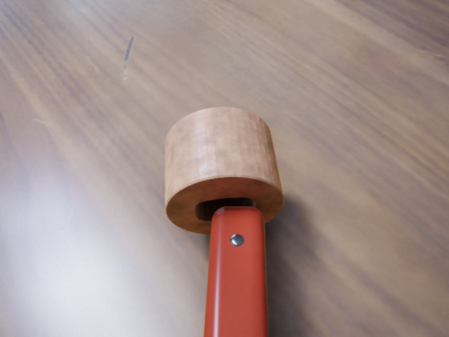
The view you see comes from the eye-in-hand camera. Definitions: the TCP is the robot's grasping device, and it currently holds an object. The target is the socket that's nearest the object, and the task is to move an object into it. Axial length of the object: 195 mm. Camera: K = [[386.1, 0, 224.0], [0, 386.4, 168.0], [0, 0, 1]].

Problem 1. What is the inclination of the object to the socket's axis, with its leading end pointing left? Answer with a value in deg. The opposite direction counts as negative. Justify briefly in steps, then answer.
Leading end at x=238, y=211
30 mm back along its center line: x=236, y=300
If it were straight, that would be at x=249, y=302
The difference has a component of 12.4 px left
At about 3.5 px/mm, that's 12.4 / 3.5 = 3.5 mm
Its back end leans asin(3.5 / 30) = 7° that way, so its leading end points right
Answer: -7

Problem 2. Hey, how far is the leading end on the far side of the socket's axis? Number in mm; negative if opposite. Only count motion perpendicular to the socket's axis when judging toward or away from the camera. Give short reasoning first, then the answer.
Leading end at x=238, y=211, socket at x=225, y=209
Gap along the axis ≈ 1.3 mm
Pushed straight in, it lands at x=238, y=207
Its miss has a component of 0.4 px toward the camera
Scale that way ≈ 1.45 px/mm
Offset = 0.4 / 1.45 = 0.3 mm
Answer: -0.3

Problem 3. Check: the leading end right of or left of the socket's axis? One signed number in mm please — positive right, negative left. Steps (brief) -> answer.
Leading end at x=238, y=211, socket at x=225, y=209
Gap along the axis ≈ 1.3 mm
Pushed straight in, it lands at x=238, y=207
Its miss has a component of 13.1 px right
Scale that way ≈ 2.98 px/mm
Offset = 13.1 / 2.98 = 4.4 mm
Answer: 4.4

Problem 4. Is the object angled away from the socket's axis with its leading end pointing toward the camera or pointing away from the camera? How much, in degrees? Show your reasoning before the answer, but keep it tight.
Leading end at x=238, y=211
30 mm back along its center line: x=236, y=300
If it were straight, that would be at x=249, y=302
The difference has a component of 2.6 px toward the camera
At about 1.0 px/mm, that's 2.6 / 1.0 = 2.6 mm
Its back end leans asin(2.6 / 30) = 5° that way, so its leading end points away from the camera
Answer: away, 5°
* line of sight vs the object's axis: 57°
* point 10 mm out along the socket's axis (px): x=227, y=236
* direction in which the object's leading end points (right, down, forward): [0.04, -0.77, 0.64]
